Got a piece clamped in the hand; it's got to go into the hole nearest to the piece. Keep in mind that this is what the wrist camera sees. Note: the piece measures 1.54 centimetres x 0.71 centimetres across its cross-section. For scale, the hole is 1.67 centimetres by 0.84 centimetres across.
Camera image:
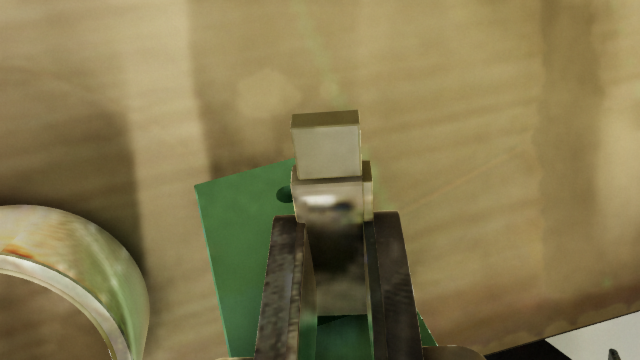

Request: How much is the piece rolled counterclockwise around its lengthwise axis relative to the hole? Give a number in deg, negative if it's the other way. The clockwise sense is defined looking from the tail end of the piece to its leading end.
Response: -19
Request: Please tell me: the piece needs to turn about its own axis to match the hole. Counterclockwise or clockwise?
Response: counterclockwise
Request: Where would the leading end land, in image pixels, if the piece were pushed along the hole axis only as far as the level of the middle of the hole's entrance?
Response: (343,306)
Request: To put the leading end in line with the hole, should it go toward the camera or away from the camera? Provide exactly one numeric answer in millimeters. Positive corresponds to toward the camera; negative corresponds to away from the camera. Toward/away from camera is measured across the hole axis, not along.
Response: -0.6
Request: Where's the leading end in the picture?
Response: (343,305)
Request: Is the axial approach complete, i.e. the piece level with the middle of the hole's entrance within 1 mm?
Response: yes
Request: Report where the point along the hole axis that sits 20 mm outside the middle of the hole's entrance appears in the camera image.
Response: (330,252)
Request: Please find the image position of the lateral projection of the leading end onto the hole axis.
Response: (336,303)
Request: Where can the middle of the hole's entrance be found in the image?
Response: (336,305)
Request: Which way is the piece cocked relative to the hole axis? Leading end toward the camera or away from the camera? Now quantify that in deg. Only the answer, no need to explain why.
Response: 1° away
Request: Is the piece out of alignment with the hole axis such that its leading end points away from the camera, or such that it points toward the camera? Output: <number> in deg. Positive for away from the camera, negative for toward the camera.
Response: 1
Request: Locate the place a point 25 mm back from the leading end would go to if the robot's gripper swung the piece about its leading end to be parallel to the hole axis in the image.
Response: (337,237)
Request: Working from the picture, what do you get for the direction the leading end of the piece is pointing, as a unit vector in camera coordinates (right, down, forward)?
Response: [0.09, 0.75, 0.66]
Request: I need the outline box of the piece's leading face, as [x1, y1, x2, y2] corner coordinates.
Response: [312, 291, 376, 318]
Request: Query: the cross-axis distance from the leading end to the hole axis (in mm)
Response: 1.9
